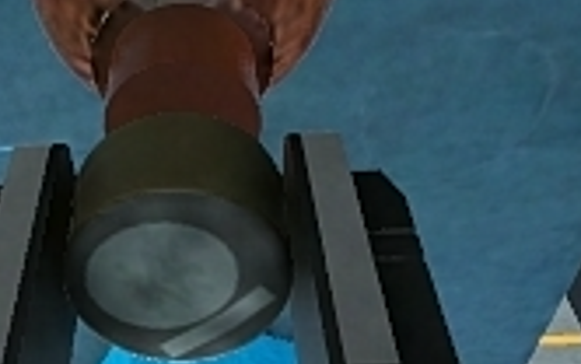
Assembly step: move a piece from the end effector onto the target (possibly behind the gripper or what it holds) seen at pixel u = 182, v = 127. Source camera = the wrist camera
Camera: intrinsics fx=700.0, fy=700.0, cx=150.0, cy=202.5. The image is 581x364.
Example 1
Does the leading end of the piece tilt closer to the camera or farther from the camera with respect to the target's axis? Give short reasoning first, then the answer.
Leading end at (178, 204)
10 mm back along its center line: (178, 247)
If it were straight, that would be at (179, 256)
The difference has a component of 8.4 px closer to the camera
At about 4.85 px/mm, that's 8.4 / 4.85 = 1.7 mm
Its rear end leans asin(1.7 / 10) = 10° that way, so its leading end points farther from the camera
Answer: farther
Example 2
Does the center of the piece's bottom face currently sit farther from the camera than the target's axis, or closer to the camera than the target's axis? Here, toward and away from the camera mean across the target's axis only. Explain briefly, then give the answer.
Leading end at (178, 204), target at (182, 127)
Gap along the axis ≈ 14.7 mm
Pushed straight on, it lands at (178, 140)
Its miss has a component of 12.3 px farther from the camera
Scale that way ≈ 4.86 px/mm
Offset = 12.3 / 4.86 = 2.5 mm
Answer: farther
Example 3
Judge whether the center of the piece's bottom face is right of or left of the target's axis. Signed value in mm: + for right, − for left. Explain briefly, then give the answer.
Leading end at (178, 204), target at (182, 127)
Gap along the axis ≈ 14.7 mm
Pushed straight on, it lands at (178, 140)
Its miss has a component of 3.7 px left
Scale that way ≈ 6.26 px/mm
Offset = 3.7 / 6.26 = 0.6 mm
Answer: -0.6
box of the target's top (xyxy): [103, 60, 262, 184]
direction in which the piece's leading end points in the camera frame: [0.04, -0.57, 0.82]
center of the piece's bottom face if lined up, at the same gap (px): (182, 192)
